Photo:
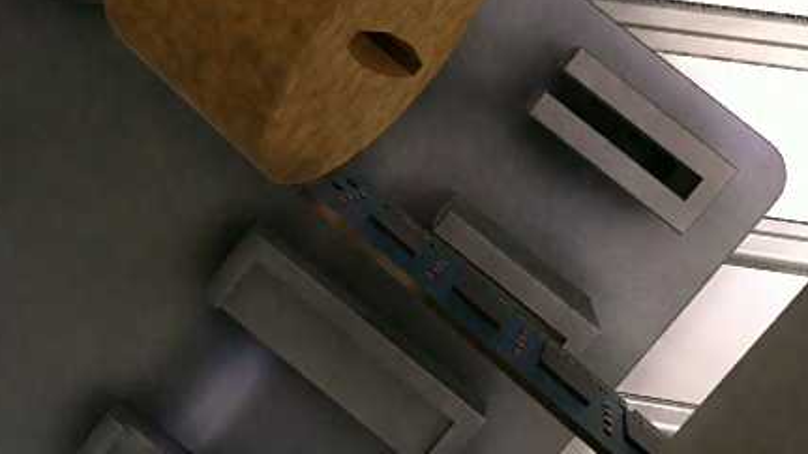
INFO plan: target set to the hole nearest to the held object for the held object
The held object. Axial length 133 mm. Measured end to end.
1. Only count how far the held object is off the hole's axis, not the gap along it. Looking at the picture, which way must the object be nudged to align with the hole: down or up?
Up
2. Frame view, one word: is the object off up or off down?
down
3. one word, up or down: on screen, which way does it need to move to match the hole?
up
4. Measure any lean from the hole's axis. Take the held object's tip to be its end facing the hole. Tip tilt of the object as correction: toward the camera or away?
As correction, the tip should be tilted 7° away from the camera.
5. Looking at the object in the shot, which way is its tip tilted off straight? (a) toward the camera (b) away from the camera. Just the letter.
a
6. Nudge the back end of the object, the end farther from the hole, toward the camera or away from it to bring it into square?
Toward the camera
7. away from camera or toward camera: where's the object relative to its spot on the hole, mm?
toward camera, 7.1 mm
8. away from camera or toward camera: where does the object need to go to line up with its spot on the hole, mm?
away from camera, 7.1 mm
